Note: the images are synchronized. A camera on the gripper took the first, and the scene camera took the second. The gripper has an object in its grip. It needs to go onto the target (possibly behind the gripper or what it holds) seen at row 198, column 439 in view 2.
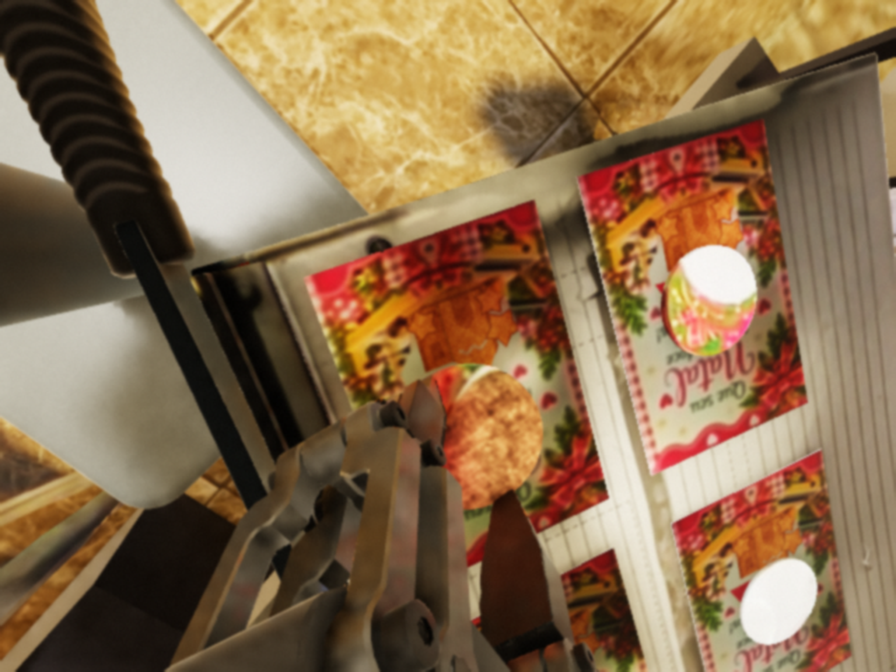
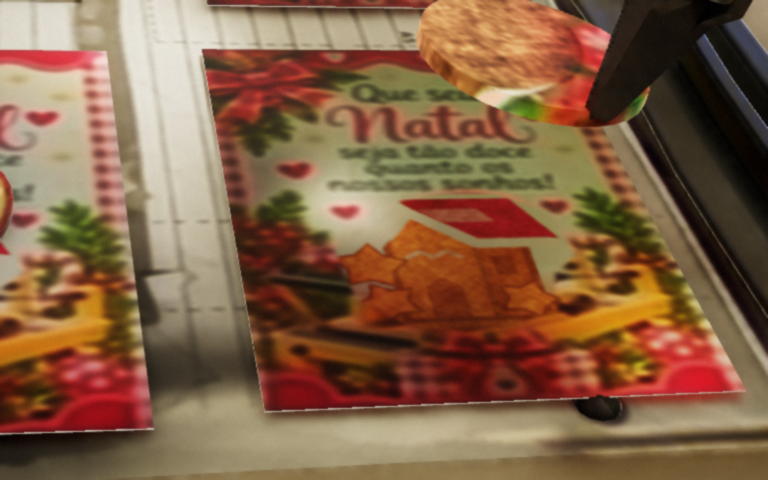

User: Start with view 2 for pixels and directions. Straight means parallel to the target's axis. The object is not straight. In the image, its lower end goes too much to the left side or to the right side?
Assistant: left
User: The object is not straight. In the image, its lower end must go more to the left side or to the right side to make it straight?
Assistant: right
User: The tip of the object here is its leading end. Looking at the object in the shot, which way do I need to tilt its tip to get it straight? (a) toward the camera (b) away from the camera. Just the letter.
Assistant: b
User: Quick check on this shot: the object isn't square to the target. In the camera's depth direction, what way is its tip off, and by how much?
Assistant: Toward the camera, 2.6°
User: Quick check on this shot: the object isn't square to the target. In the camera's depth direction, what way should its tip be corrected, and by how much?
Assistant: Away from the camera, 2.6°
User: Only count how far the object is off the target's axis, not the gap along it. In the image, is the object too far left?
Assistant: No
